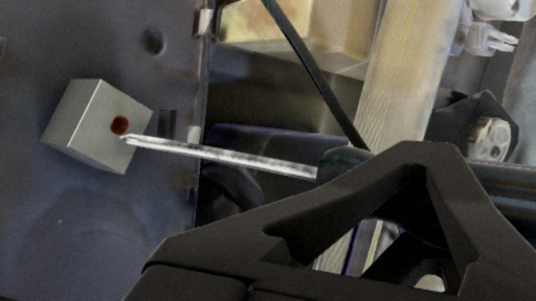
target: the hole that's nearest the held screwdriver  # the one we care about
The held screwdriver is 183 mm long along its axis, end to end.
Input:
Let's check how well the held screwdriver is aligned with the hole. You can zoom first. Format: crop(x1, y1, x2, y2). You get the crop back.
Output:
crop(70, 90, 180, 200)
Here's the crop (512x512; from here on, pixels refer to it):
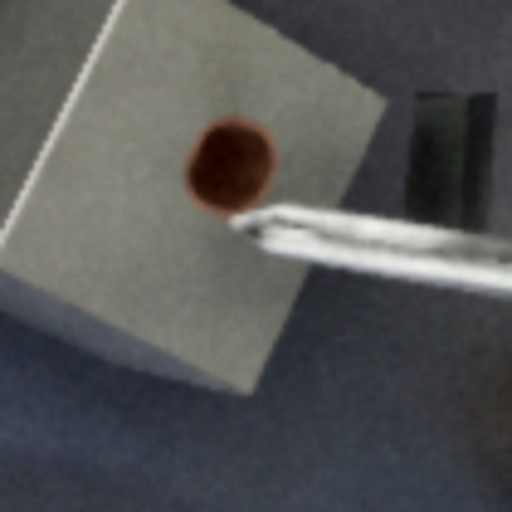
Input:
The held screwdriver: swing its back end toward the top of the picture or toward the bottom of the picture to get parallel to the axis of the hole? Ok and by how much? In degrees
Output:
1° up
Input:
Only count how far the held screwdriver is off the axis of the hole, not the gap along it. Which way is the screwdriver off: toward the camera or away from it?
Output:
Toward the camera, 0.7 mm.
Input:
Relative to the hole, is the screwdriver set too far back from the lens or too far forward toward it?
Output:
Too far forward toward the lens, 0.7 mm.
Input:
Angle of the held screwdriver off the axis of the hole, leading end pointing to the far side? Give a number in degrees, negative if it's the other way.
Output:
-14
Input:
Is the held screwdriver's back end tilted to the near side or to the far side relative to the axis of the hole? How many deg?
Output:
14° to the far side
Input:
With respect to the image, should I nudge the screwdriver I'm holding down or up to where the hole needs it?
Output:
up
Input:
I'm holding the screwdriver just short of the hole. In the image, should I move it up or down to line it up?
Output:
up
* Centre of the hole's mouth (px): (231, 166)
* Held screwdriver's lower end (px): (233, 221)
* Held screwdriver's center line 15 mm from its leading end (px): (368, 243)
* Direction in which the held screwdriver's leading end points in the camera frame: [-0.84, -0.13, 0.53]
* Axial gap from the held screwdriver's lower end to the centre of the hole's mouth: 2.9 mm
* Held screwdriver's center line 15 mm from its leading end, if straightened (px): (332, 237)
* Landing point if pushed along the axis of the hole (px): (216, 218)
